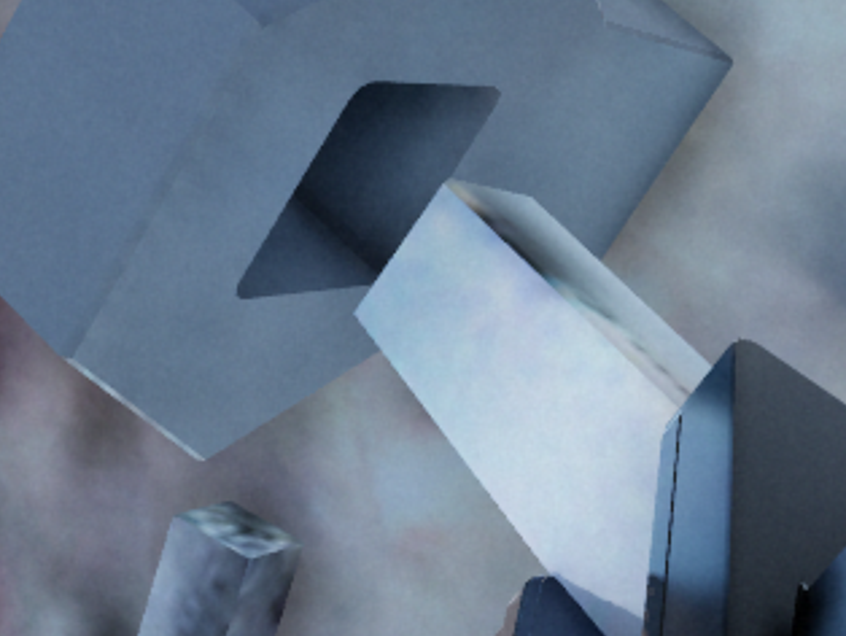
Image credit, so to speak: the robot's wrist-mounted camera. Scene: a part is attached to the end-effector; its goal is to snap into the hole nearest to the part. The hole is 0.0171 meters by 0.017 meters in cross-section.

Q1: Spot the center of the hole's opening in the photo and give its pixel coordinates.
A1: [372, 190]
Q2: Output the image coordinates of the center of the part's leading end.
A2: [441, 249]
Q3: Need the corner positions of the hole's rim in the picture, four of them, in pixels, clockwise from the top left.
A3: [360, 80], [507, 86], [383, 283], [227, 301]
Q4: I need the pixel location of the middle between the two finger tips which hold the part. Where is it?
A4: [750, 595]
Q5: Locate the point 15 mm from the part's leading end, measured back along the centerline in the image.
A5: [588, 412]
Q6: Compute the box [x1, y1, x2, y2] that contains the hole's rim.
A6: [227, 80, 507, 301]
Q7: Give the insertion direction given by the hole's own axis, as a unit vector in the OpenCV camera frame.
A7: [-0.71, -0.63, 0.31]
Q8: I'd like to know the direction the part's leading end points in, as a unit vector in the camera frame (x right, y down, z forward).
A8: [-0.64, -0.67, 0.37]
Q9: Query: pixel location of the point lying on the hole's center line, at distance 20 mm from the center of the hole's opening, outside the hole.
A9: [589, 387]
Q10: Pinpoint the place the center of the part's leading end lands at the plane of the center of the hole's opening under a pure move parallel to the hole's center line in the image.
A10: [373, 187]
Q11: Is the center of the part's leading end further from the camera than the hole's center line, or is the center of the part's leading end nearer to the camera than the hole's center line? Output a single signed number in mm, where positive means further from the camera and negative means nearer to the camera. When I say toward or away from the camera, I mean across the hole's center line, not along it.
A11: -0.2
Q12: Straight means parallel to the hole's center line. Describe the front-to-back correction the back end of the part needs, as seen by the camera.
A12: Leaning away from the camera
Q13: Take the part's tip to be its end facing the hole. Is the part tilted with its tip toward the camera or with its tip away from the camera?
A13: It's tilted 3° with its tip away from the camera.
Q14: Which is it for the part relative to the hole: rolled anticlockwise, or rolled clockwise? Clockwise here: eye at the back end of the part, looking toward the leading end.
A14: Clockwise
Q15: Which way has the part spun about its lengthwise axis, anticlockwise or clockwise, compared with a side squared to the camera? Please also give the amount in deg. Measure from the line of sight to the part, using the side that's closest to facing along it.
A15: Anticlockwise, 20°
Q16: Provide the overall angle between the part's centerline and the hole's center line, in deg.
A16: 6°
